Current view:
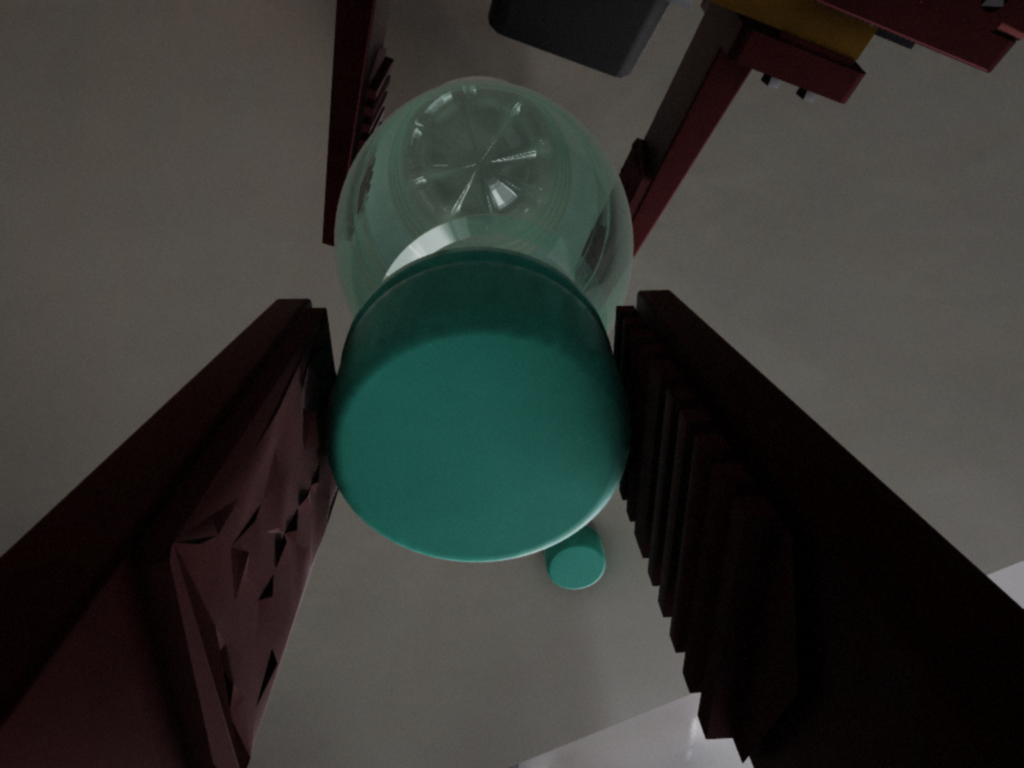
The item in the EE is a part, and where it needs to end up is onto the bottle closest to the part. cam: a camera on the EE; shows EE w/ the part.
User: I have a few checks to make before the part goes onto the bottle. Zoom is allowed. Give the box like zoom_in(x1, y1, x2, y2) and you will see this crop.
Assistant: zoom_in(210, 40, 730, 560)
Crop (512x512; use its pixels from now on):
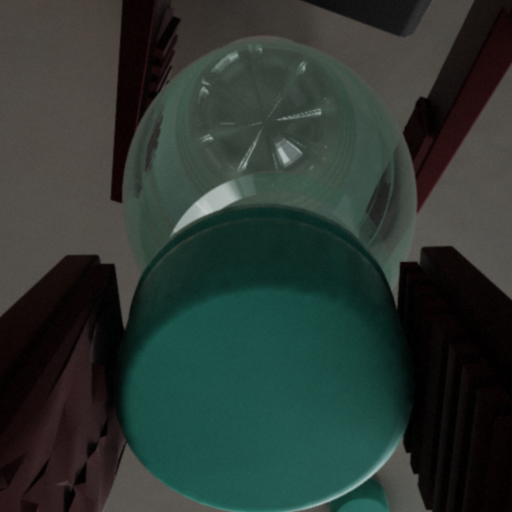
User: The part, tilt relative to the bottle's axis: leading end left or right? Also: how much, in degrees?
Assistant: left, 0.2°
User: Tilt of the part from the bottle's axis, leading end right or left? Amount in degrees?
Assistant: left, 0.2°
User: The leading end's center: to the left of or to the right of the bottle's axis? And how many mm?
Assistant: left, 1.8 mm
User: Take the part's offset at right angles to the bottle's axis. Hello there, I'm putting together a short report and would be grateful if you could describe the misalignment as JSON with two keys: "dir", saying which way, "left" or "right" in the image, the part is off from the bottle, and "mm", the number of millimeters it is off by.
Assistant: {"dir": "left", "mm": 1.8}
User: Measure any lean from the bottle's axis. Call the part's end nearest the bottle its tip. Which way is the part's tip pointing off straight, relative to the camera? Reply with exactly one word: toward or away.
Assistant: toward
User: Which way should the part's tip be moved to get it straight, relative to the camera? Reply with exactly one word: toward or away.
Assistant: away
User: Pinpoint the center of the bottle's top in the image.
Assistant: (276, 290)
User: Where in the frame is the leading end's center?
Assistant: (264, 329)
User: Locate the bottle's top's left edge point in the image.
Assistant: (158, 295)
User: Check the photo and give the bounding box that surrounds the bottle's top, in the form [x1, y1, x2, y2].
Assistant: [159, 173, 391, 391]
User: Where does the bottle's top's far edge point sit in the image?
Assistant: (280, 392)
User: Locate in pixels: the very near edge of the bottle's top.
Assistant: (272, 172)
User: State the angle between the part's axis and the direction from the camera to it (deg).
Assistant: 30.2°
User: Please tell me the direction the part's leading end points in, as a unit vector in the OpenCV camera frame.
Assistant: [-0.06, -0.52, 0.86]
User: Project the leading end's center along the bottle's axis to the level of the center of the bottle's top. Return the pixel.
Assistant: (263, 293)
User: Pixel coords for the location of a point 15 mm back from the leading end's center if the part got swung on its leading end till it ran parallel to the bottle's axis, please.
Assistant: (265, 387)
